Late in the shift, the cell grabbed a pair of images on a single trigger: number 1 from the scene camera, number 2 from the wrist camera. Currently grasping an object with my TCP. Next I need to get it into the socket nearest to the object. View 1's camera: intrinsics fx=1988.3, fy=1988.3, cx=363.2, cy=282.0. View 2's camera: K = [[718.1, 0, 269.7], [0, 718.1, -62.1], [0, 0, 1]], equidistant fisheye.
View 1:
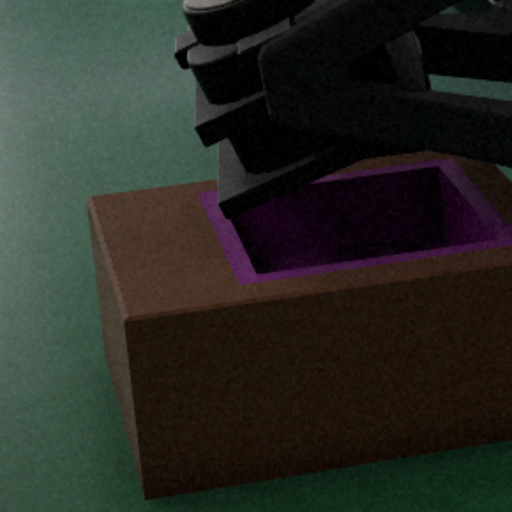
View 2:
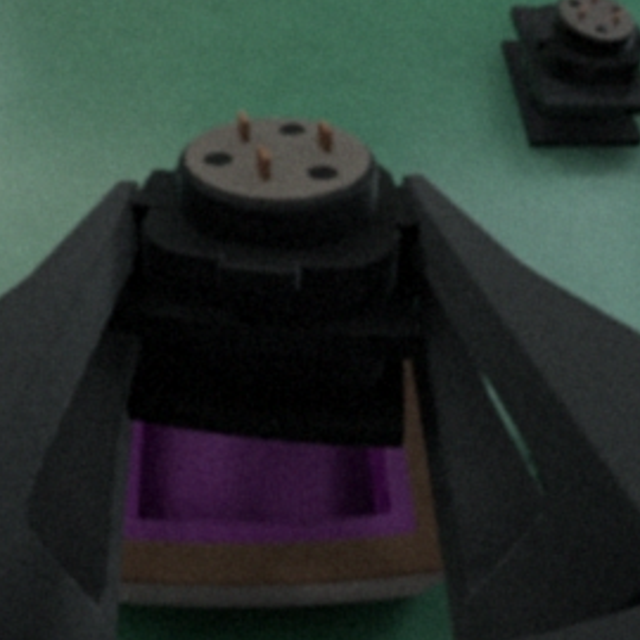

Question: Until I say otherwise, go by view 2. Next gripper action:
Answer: Tilt the object's upper end 2.9° to the right and 21.7° toward the viewer, pivoting on its lower end. Twist it 10.4° anticlockwise, as seen from its upper end. Shift the object 2.4 mm to the left and 3.7 mm toward the viewer. Then push it straight in.

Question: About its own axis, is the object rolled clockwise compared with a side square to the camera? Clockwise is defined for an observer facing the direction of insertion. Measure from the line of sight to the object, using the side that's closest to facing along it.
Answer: Yes
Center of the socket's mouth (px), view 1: [353, 217]
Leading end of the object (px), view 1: [327, 129]
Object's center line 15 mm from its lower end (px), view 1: [294, 64]
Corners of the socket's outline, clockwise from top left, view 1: [218, 196], [438, 166], [499, 239], [257, 274]
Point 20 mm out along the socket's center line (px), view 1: [347, 120]
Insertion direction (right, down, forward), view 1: [0.06, 0.92, 0.39]
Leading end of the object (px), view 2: [274, 343]
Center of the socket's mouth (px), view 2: [255, 401]
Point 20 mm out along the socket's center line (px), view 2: [258, 355]
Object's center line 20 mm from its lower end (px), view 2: [276, 245]
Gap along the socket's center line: 17.7 mm
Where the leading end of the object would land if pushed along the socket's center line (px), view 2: [270, 384]
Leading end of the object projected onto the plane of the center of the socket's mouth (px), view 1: [333, 214]

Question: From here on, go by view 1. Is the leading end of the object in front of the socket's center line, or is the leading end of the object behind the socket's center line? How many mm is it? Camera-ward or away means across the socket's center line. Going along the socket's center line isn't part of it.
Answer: 2.0 mm behind

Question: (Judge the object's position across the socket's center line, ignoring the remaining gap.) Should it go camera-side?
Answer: Yes.
